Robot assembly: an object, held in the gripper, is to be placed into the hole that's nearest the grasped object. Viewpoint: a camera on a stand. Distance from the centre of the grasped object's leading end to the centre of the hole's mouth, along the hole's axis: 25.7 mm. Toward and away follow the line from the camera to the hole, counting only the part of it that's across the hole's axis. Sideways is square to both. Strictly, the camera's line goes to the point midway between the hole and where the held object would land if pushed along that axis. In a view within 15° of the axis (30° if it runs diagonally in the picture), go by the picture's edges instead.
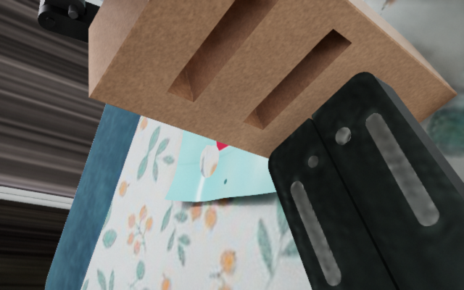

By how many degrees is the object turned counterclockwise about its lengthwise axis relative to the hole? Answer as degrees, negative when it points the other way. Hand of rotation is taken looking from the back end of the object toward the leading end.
1
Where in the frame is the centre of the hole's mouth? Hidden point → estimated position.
(293, 84)
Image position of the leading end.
(320, 121)
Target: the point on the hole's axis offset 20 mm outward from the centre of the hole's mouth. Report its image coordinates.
(309, 113)
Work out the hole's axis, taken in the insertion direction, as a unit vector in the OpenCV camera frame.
[-0.24, -0.74, 0.62]
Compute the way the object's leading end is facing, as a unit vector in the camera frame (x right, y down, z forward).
[-0.23, -0.75, 0.62]
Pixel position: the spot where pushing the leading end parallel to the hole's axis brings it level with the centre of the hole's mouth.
(299, 83)
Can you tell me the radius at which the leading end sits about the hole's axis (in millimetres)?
2.8 mm
